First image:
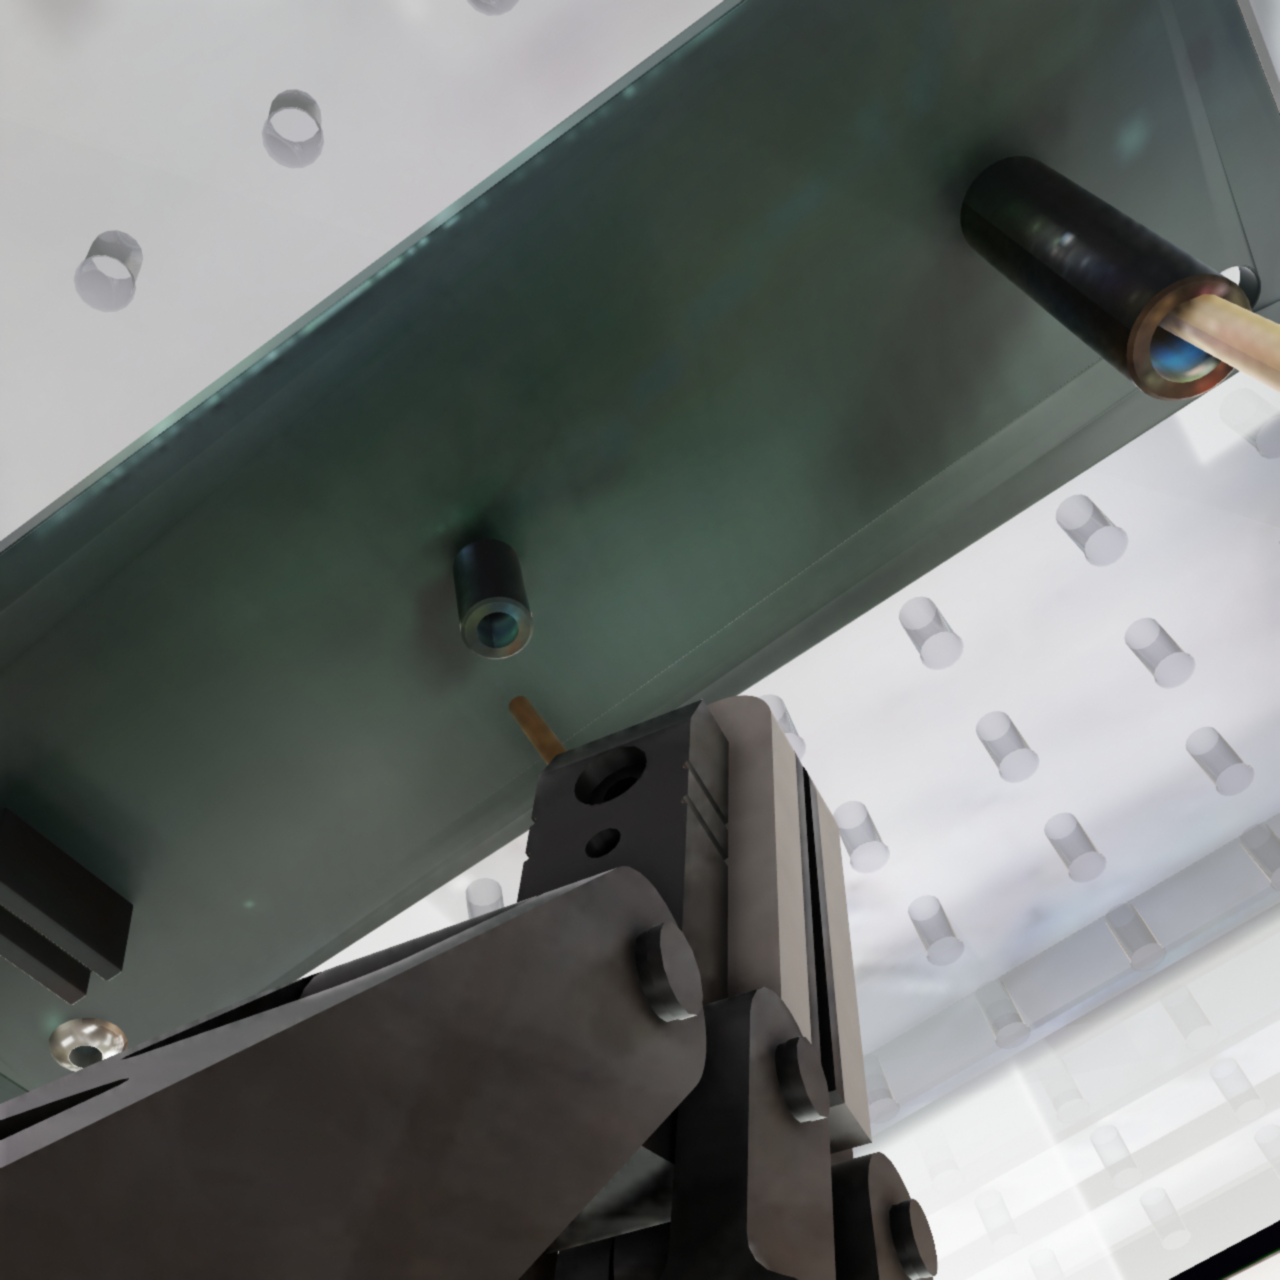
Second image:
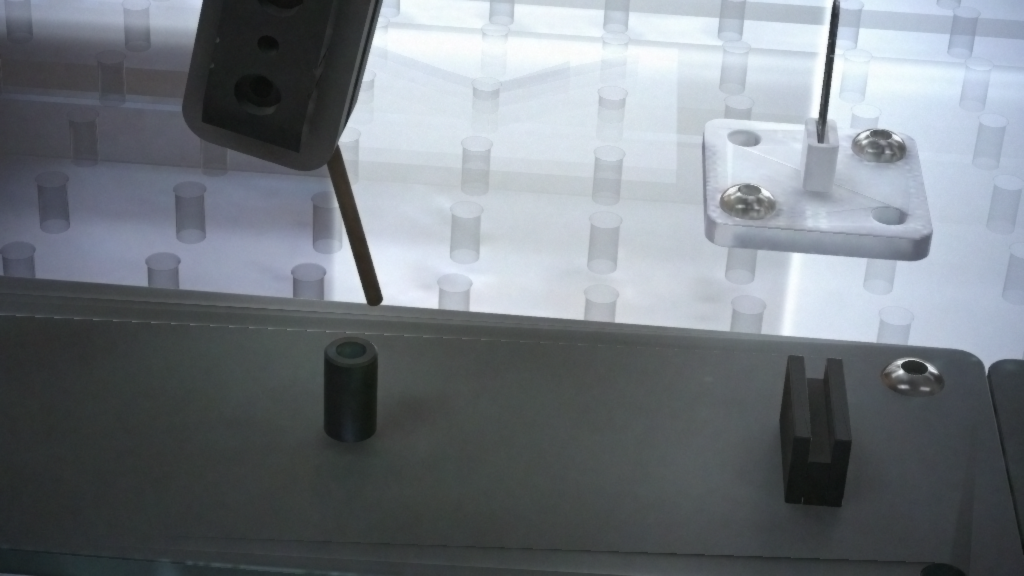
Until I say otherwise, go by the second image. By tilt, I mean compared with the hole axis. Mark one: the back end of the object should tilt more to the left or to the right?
right

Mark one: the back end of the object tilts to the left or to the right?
left

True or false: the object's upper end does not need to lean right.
false

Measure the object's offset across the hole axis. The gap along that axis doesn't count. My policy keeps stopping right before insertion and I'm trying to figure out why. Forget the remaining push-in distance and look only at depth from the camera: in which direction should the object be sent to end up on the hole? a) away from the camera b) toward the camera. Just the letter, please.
b

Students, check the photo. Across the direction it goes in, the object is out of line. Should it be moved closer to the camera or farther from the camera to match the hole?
Closer

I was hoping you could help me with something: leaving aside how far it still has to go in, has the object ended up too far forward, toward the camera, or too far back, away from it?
back

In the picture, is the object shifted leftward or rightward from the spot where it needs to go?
It's shifted rightward.
